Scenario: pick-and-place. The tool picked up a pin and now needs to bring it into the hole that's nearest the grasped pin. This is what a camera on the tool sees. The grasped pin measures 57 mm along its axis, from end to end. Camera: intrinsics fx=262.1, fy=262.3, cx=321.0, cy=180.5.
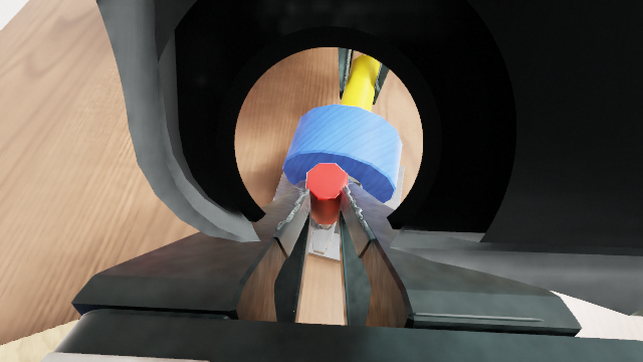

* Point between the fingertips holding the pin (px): [326, 192]
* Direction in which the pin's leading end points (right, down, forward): [0.00, 0.45, 0.89]

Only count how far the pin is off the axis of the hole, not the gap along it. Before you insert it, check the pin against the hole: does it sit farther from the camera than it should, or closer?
Closer
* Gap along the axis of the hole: 0.7 mm
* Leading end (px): [325, 226]
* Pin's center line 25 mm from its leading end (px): [326, 210]
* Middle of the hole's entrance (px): [325, 222]
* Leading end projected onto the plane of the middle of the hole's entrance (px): [325, 226]
